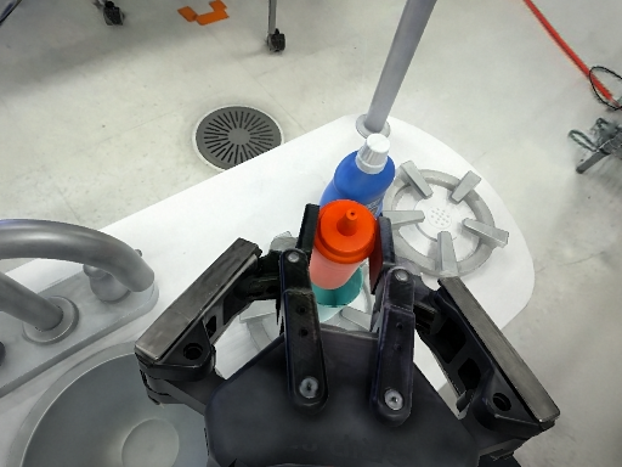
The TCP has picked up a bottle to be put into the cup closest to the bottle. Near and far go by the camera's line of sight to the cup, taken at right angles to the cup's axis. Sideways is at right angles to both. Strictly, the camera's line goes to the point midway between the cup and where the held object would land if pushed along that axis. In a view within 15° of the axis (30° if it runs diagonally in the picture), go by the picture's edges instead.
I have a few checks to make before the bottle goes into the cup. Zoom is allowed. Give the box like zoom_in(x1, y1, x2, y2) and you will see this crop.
zoom_in(180, 140, 430, 390)
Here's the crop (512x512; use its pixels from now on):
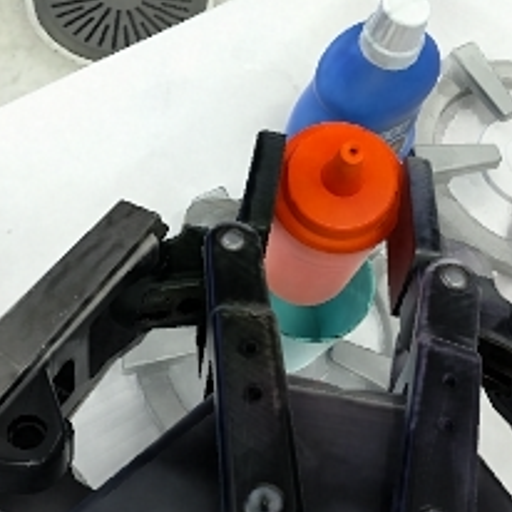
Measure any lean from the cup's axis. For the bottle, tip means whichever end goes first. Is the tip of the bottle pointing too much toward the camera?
No
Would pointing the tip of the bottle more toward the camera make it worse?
No
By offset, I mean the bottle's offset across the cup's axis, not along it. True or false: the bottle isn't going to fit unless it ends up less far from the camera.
True
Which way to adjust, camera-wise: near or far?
Near.
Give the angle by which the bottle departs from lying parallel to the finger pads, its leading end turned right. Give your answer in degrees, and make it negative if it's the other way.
2
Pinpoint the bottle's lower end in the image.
[304, 257]
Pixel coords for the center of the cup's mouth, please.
[310, 277]
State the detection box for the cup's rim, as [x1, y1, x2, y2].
[248, 221, 371, 338]
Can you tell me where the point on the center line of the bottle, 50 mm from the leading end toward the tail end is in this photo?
[321, 222]
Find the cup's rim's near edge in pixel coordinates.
[283, 331]
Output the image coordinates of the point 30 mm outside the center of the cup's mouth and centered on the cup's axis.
[327, 245]
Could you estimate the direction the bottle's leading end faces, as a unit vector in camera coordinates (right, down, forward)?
[-0.05, 0.30, 0.95]
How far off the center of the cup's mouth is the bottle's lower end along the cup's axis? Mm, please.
7 mm
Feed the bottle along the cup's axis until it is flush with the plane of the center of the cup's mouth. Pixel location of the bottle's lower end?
[301, 265]
